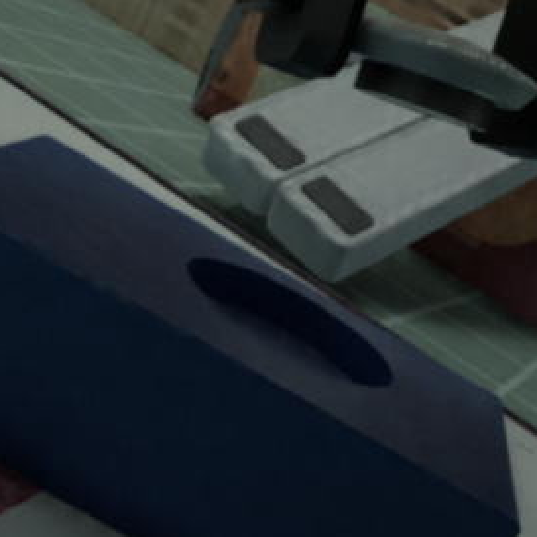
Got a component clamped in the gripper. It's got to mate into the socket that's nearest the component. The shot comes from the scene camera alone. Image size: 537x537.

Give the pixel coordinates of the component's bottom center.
(419, 109)
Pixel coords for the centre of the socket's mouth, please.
(292, 320)
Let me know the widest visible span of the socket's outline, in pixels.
236
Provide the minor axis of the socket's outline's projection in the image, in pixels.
59
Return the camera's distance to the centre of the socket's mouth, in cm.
18.2 cm
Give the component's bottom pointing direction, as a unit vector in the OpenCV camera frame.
[-0.31, 0.94, 0.15]
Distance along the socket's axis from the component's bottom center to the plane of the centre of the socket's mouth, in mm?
34.8 mm
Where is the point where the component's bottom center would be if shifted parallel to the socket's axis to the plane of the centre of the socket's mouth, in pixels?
(295, 322)
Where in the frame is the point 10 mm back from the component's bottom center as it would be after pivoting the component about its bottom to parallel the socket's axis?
(457, 44)
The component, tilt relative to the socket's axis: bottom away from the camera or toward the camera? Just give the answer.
toward
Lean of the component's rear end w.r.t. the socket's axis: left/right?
left
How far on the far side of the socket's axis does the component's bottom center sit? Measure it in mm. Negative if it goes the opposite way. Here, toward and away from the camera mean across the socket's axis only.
-0.1
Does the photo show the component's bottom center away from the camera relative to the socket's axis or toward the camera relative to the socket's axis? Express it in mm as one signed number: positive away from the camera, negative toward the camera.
-0.1
